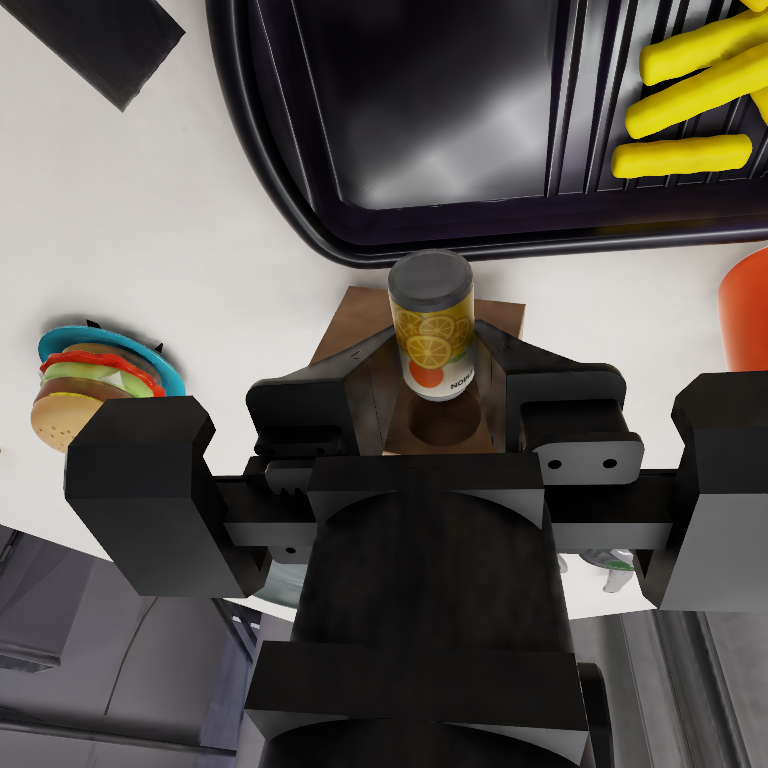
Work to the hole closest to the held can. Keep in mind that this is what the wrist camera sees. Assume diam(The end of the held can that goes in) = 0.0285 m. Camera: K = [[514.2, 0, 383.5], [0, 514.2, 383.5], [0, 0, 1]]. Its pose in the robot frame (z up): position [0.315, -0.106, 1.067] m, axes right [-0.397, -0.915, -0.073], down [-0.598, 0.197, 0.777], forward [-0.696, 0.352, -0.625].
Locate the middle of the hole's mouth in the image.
(443, 414)
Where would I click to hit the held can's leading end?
(439, 378)
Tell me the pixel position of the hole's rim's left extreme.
(405, 416)
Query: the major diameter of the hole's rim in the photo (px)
75 px
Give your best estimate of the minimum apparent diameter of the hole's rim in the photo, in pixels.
61 px
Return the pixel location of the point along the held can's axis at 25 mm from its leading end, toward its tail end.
(435, 334)
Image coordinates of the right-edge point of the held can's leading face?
(469, 376)
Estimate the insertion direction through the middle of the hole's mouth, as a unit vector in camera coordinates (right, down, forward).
[0.13, 0.63, 0.77]
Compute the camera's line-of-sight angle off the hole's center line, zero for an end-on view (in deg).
36°
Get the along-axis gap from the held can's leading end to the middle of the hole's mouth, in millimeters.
29.6 mm
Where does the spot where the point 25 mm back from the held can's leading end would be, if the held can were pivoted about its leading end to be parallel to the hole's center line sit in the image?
(436, 335)
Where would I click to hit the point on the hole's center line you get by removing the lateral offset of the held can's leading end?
(439, 371)
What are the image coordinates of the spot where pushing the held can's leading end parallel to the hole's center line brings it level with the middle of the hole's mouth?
(442, 421)
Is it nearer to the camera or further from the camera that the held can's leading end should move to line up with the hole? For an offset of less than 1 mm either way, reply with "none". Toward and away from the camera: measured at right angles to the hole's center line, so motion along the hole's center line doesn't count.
Further
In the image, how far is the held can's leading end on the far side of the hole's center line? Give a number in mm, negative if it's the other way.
-3.8
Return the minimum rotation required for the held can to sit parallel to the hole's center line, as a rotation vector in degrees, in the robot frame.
[0, 0, -1]
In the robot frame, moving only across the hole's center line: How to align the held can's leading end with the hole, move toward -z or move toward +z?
-z
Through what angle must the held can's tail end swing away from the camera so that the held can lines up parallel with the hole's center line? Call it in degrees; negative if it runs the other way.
0
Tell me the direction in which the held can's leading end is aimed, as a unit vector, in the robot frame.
[-0.97, 0.26, 0.01]
